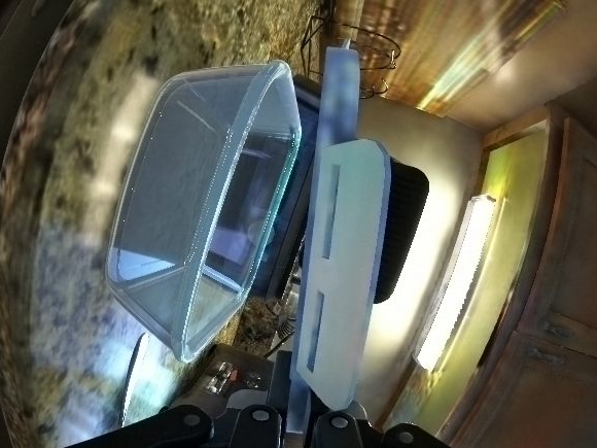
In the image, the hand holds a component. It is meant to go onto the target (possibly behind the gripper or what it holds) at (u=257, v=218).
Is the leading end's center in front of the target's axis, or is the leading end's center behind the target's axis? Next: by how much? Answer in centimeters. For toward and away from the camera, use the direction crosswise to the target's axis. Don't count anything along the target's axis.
Can't tell exactly from this view: somewhere between 2.50 cm in front and 1.00 cm in front. I'd look again from closer, or from another side.

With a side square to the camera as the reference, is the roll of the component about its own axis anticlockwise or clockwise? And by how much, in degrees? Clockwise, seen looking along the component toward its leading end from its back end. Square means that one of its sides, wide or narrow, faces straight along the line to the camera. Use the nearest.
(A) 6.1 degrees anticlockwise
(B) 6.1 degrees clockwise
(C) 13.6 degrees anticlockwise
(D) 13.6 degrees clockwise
A

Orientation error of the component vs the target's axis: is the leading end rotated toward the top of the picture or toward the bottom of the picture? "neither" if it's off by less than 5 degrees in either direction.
Down

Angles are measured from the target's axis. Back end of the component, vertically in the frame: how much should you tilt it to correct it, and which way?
12.9°, down

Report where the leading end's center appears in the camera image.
[308, 236]

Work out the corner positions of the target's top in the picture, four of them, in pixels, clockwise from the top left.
[286, 35], [304, 136], [248, 299], [173, 386]

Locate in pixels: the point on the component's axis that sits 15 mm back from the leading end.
[333, 239]

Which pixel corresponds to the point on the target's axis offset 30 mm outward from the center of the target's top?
[300, 233]

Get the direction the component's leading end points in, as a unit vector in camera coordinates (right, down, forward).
[-0.99, -0.12, 0.04]

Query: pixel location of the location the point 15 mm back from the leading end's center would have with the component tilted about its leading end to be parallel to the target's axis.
[331, 245]

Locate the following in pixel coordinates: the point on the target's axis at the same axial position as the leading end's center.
[308, 236]

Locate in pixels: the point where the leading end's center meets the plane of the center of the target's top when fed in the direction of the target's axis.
[252, 217]
